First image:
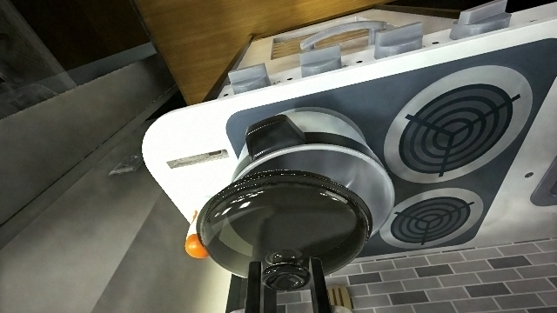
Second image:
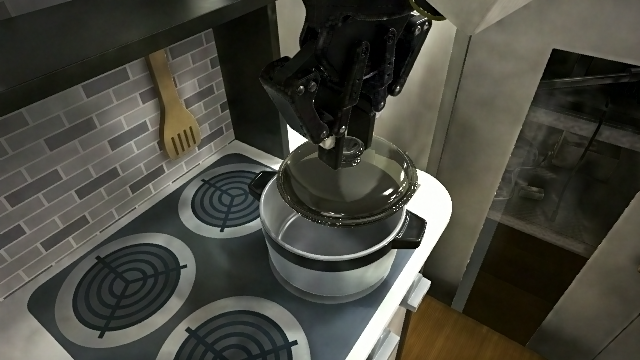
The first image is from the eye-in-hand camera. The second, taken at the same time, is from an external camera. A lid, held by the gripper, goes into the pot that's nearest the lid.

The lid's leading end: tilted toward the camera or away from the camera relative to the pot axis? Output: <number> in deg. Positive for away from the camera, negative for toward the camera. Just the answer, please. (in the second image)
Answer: -1
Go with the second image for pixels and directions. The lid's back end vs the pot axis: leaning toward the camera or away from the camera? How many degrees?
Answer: 1° away
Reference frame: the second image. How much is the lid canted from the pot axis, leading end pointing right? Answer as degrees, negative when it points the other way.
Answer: 2
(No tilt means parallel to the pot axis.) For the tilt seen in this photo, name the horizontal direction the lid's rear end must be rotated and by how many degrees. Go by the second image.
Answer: Right, 2°
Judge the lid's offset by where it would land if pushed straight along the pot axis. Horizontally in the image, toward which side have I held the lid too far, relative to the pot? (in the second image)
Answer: The right.
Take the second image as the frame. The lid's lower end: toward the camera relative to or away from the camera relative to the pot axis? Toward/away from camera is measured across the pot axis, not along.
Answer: Away
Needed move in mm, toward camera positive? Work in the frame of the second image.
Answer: 14.7 mm
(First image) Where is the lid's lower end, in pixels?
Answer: [283, 225]
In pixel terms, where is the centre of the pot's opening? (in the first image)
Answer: [308, 214]
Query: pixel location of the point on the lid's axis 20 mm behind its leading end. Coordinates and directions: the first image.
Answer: [284, 251]
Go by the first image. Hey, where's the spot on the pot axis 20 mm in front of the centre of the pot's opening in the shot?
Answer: [312, 238]
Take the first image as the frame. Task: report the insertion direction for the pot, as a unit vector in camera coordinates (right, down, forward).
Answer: [0.00, -0.59, 0.81]
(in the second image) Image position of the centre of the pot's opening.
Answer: [332, 199]
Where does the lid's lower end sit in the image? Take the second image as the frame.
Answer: [346, 181]
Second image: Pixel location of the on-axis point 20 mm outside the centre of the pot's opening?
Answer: [331, 182]
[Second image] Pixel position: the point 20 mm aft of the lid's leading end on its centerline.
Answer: [345, 163]
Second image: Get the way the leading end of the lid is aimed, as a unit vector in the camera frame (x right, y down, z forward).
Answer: [0.06, 0.77, 0.64]
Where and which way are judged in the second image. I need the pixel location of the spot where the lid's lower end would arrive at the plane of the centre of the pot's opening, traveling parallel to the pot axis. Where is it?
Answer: [346, 188]
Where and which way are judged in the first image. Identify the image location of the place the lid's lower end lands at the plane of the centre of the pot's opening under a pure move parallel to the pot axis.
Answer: [283, 216]
